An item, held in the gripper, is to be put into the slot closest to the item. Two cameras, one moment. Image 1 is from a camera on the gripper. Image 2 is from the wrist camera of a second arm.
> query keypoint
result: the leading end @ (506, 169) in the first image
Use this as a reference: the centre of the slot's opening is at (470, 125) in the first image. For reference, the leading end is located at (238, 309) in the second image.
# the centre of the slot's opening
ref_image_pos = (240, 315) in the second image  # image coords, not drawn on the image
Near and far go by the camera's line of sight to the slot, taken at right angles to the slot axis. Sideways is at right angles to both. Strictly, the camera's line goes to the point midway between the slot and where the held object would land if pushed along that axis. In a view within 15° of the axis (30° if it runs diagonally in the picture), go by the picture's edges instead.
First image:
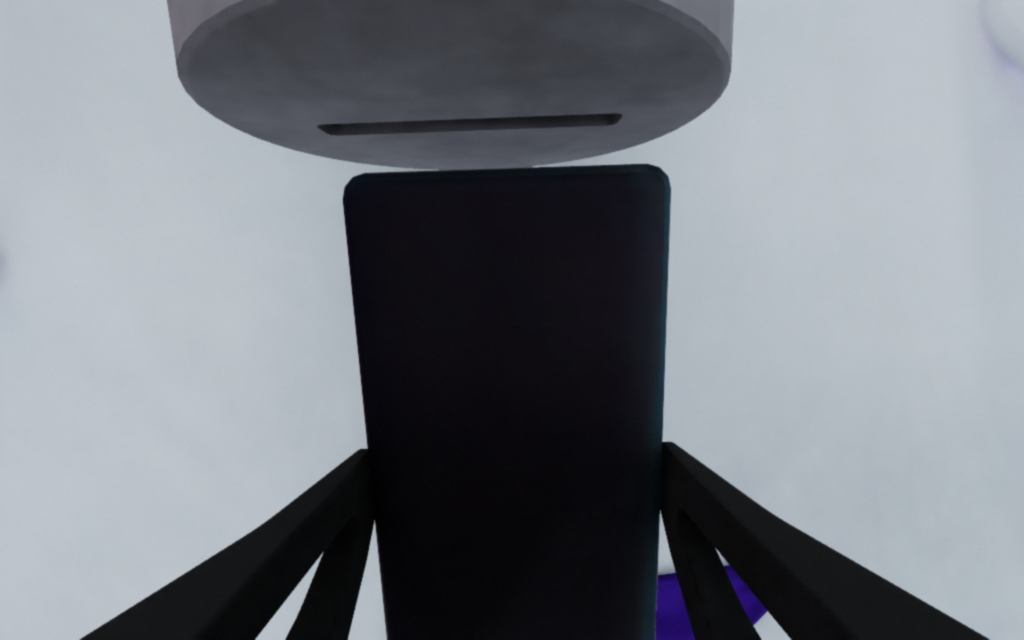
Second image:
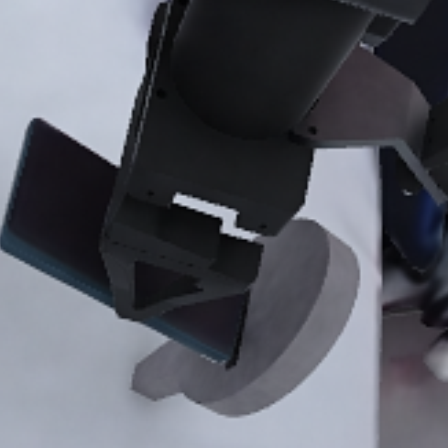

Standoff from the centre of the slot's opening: 13.0 mm

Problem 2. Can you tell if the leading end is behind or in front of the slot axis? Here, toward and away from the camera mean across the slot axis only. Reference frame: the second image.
In front
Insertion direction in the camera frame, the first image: [-0.03, -0.99, -0.16]
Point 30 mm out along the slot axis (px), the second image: (205, 294)

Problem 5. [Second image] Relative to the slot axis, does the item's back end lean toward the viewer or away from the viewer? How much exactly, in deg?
1° away
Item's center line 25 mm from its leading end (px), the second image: (207, 291)
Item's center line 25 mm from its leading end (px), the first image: (509, 282)

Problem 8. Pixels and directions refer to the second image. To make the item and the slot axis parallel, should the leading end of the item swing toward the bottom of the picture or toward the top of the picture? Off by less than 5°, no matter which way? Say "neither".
neither

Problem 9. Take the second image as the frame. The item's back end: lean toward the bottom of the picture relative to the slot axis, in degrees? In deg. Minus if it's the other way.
1
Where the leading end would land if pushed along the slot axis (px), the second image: (254, 319)
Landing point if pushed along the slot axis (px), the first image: (503, 107)
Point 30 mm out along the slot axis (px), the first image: (476, 249)

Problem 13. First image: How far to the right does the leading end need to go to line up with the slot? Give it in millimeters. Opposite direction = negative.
-7.8

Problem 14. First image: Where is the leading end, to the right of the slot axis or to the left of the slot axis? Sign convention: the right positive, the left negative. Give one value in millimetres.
7.8

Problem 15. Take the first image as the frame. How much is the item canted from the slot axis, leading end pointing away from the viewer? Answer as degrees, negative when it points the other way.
-1
